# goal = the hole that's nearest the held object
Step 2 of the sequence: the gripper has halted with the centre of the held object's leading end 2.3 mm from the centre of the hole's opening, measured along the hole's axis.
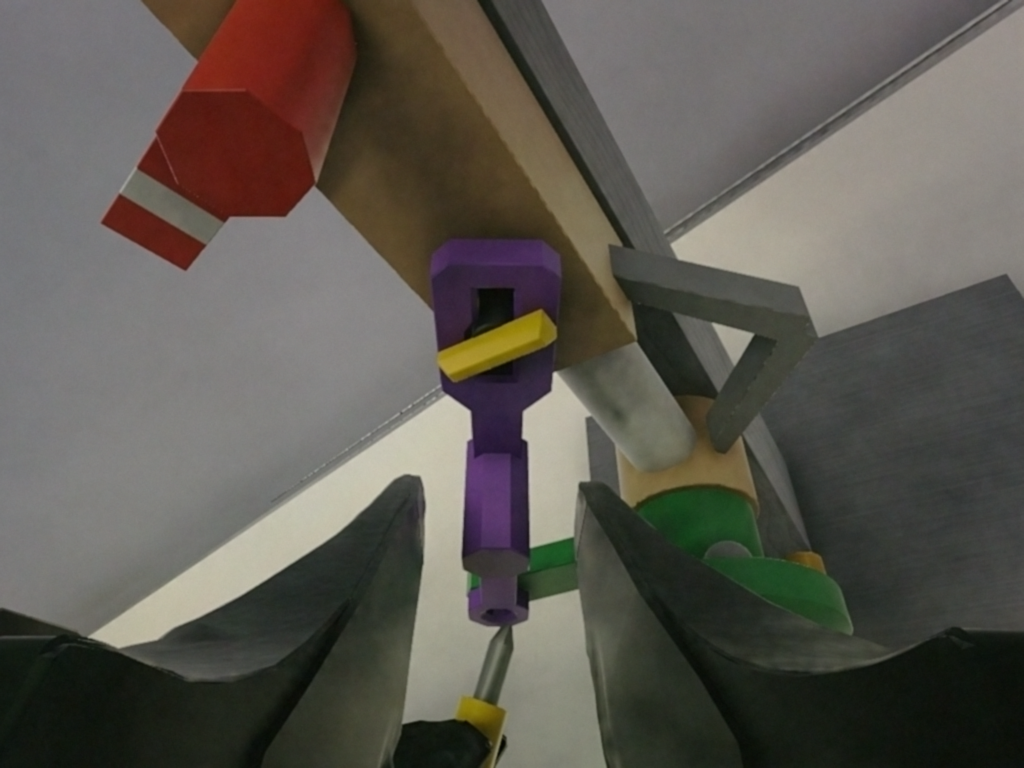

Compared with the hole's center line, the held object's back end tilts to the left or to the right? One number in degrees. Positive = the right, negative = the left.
-17.5
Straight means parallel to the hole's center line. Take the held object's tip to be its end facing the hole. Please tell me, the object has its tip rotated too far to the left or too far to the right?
Too far to the right.
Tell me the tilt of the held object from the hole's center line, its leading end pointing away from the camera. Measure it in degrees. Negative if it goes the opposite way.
-12.5
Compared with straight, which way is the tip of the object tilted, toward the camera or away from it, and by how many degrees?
Toward the camera, 12.5°
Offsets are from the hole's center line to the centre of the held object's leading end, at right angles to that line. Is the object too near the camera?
No
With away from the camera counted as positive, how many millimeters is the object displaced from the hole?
1.2 mm
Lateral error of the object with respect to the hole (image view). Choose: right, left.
Right
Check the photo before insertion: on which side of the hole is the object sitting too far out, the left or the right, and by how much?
The right, 2.8 mm
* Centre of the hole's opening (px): (498, 615)
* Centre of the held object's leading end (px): (507, 624)
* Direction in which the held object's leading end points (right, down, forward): [0.29, -0.85, 0.45]
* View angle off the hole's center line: 68.1°
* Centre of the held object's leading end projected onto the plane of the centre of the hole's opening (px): (507, 617)
